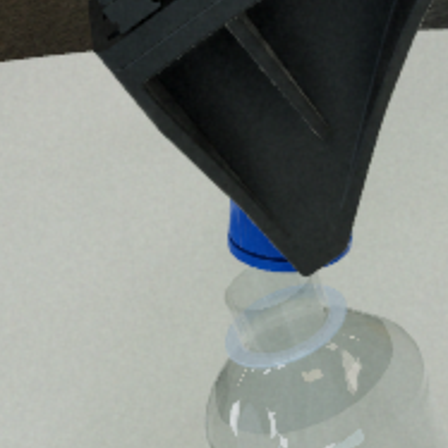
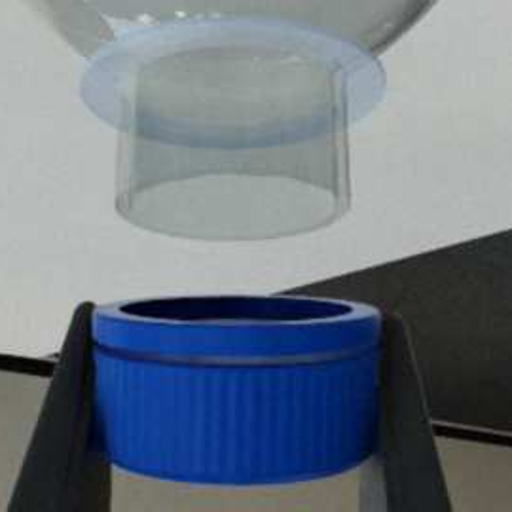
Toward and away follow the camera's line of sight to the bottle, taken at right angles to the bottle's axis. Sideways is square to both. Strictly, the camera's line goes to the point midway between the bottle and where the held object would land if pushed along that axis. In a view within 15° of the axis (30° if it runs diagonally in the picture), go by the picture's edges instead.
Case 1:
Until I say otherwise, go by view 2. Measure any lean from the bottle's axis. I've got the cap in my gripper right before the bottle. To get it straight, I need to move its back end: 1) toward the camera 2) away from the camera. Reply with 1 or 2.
1

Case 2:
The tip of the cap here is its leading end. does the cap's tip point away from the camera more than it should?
no

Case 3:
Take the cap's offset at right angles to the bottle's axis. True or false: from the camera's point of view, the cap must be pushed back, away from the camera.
False

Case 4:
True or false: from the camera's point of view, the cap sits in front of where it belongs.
False
